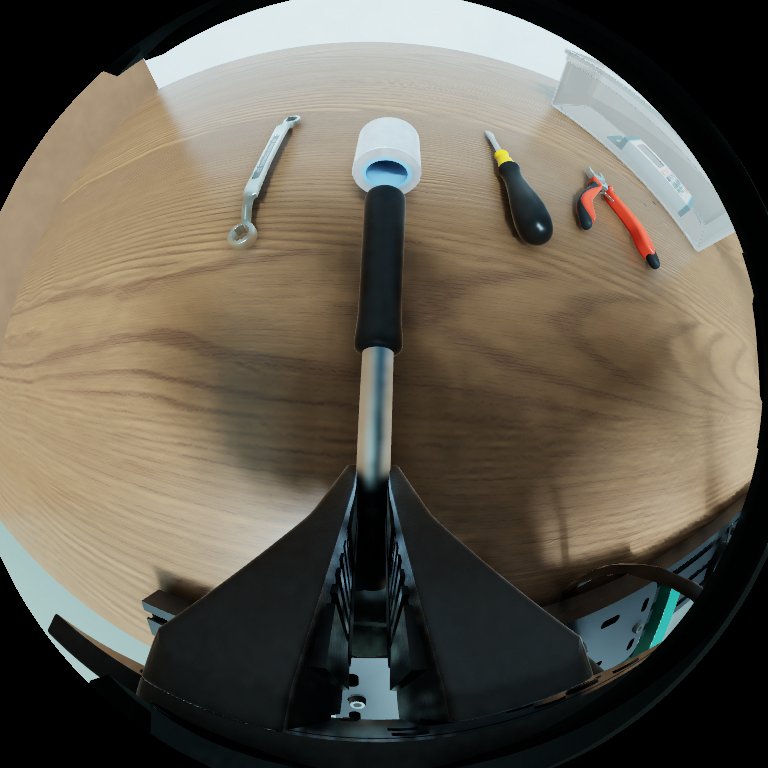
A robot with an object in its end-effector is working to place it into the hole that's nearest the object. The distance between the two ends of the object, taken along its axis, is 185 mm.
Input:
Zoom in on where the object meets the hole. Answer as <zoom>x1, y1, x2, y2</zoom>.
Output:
<zoom>300, 80, 540, 320</zoom>
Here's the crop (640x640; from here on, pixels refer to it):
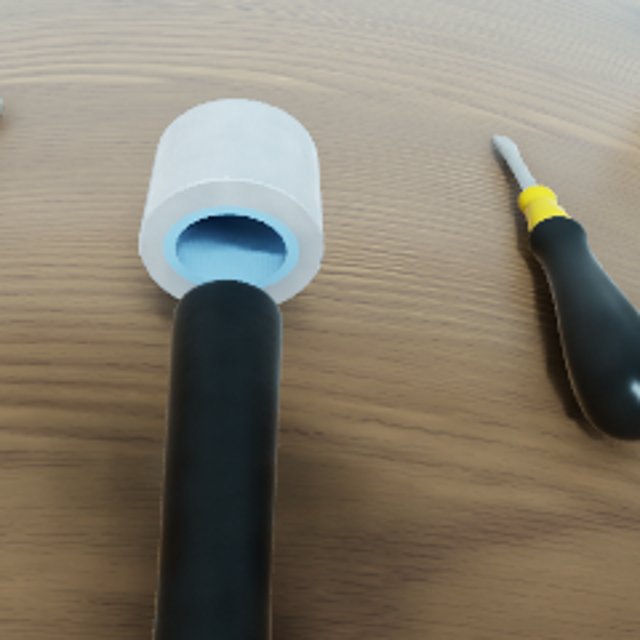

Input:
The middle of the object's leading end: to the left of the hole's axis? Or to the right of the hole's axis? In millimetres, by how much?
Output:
right, 0.2 mm

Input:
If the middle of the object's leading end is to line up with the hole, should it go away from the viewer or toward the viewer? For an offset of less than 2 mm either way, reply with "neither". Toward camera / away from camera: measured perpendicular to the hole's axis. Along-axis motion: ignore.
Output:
neither

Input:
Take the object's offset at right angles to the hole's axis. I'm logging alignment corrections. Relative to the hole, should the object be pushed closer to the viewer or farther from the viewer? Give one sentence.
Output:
It should be pushed closer to the viewer.

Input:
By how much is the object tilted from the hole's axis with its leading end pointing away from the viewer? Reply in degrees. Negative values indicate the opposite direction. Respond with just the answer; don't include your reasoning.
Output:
+6

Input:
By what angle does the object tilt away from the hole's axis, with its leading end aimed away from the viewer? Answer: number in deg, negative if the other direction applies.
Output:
+6

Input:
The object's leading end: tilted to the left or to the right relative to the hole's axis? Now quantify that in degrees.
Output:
0 degrees

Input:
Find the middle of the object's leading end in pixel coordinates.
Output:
[228, 305]

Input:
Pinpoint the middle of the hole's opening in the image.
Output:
[231, 250]

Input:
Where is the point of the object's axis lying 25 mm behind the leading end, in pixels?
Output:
[223, 393]

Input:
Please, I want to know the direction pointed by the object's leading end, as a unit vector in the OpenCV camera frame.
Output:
[0.04, -0.96, 0.28]

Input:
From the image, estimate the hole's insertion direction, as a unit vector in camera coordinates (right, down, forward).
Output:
[0.04, -0.98, 0.18]

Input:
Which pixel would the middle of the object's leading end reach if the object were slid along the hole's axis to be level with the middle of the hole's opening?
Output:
[231, 254]

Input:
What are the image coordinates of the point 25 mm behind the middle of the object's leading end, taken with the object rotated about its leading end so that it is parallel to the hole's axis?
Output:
[222, 403]
